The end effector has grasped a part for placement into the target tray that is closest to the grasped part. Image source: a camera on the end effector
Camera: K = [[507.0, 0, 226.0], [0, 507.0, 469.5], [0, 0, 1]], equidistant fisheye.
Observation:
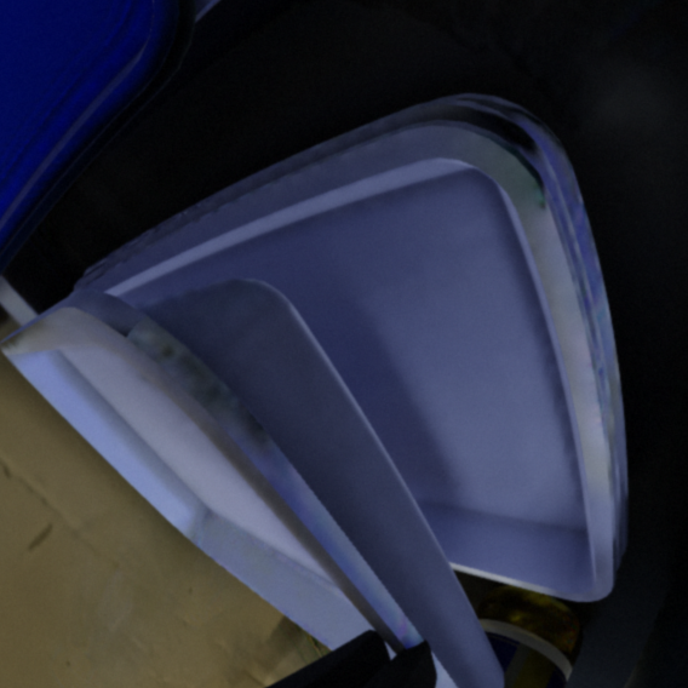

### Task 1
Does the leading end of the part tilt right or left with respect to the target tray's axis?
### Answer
right
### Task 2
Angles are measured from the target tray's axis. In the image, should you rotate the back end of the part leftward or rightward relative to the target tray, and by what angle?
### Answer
Rightward, 3°
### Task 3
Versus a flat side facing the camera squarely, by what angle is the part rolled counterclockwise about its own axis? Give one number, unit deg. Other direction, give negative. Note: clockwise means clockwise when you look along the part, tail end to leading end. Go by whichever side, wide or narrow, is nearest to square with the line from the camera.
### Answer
-29
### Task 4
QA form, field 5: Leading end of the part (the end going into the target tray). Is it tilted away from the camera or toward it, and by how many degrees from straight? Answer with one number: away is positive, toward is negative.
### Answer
-8°
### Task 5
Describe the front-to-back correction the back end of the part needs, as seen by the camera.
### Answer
Leaning toward the camera
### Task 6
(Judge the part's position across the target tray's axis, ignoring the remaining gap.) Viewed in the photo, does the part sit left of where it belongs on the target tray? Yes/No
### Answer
Yes
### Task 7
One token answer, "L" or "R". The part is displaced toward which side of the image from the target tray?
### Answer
L
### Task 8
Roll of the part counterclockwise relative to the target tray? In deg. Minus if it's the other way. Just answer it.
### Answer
1
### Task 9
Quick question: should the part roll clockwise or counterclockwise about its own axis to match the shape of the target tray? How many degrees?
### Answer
clockwise, 1°
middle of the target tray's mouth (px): (297, 423)
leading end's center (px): (225, 464)
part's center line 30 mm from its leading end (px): (183, 510)
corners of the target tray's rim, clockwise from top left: (74, 309), (492, 145), (596, 600), (238, 503)
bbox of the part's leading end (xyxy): [49, 268, 509, 679]
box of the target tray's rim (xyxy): [74, 145, 596, 600]
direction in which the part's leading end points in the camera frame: [0.66, -0.72, 0.19]
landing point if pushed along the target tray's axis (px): (273, 406)
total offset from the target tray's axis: 15.1 mm
